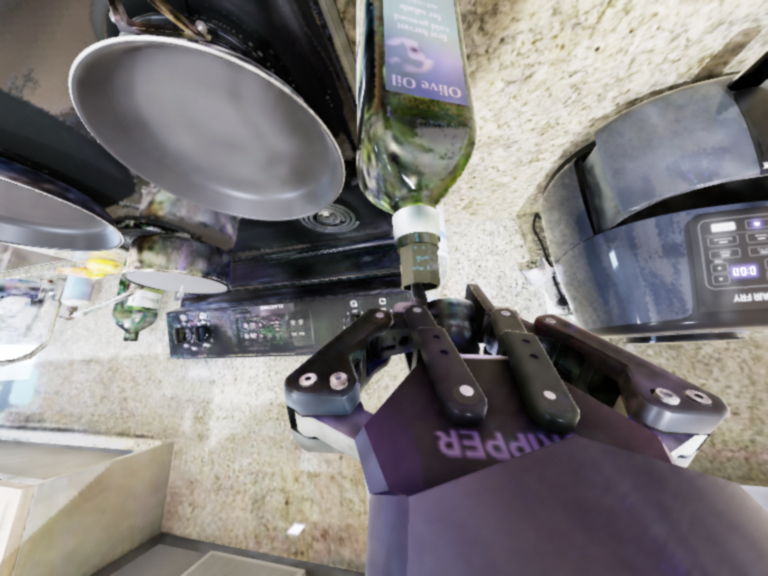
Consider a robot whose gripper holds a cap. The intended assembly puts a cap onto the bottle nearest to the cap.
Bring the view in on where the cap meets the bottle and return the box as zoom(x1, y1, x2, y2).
zoom(370, 240, 540, 410)
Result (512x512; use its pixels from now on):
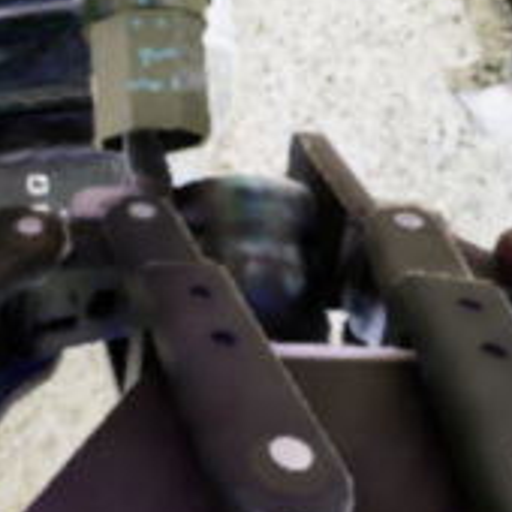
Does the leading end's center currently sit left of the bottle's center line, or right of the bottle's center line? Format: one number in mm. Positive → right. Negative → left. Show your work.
Leading end at (234, 204), bottle at (151, 142)
Gap along the axis ≈ 14.8 mm
Pushed straight on, it lands at (228, 133)
Its miss has a component of 76.9 px right
Scale that way ≈ 4.85 px/mm
Offset = 76.9 / 4.85 = 15.9 mm
=> 15.9
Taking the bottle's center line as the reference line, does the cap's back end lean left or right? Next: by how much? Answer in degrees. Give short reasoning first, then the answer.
Leading end at (234, 204)
10 mm back along its center line: (238, 252)
If it were straight, that would be at (239, 254)
The difference has a component of 1.5 px left
At about 5.22 px/mm, that's 1.5 / 5.22 = 0.3 mm
Its back end leans asin(0.3 / 10) = 2° that way, so its leading end points right
=> 2 deg left
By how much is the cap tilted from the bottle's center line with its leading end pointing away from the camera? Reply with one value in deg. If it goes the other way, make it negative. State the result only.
11
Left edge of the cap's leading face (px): (157, 207)
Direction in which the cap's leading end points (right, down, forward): [0.04, -0.90, 0.43]
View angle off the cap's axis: 69 deg
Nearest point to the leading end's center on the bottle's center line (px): (156, 211)
